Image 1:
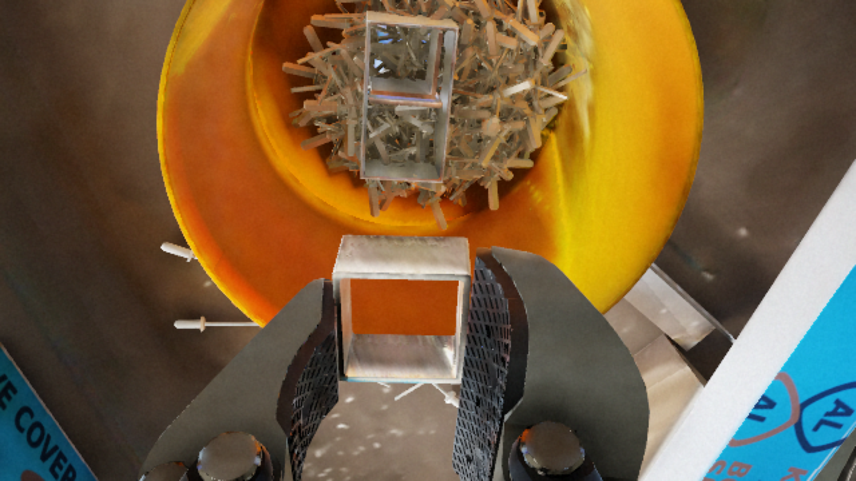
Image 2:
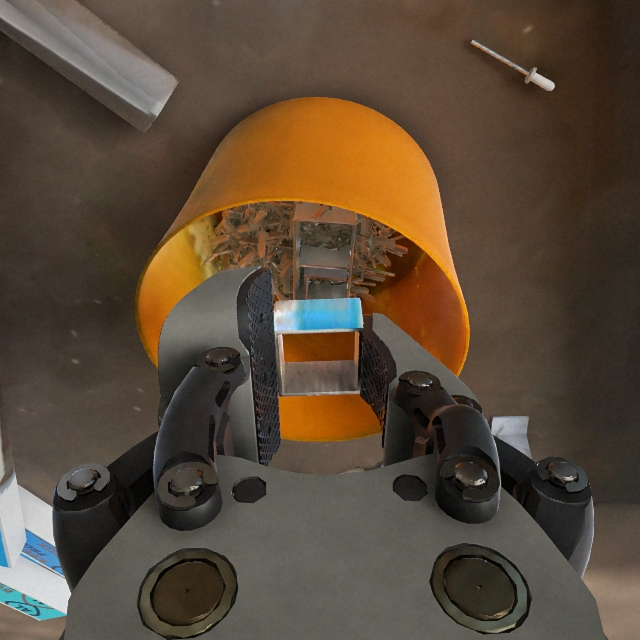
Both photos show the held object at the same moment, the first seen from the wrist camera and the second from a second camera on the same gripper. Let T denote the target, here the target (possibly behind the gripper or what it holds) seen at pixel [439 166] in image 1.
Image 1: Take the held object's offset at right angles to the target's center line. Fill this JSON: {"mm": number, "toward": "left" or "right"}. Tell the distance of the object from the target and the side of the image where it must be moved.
{"mm": 12.6, "toward": "right"}
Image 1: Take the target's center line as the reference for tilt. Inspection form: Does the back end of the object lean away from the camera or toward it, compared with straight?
The back end leans 2° away from the camera.
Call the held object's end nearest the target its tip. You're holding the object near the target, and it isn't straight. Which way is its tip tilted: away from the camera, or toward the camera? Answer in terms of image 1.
toward
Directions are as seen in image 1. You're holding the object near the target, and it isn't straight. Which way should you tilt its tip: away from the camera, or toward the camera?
away
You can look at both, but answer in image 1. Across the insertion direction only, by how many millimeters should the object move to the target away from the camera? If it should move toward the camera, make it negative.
-19.4 mm
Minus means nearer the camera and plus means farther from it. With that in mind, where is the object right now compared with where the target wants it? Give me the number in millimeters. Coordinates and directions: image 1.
+19.4 mm
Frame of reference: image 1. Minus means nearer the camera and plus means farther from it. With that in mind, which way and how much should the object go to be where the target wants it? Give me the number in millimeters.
-19.4 mm
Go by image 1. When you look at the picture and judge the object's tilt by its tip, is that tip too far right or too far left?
The tip is too far right.
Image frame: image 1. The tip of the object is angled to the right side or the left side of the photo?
It is angled to the right side.
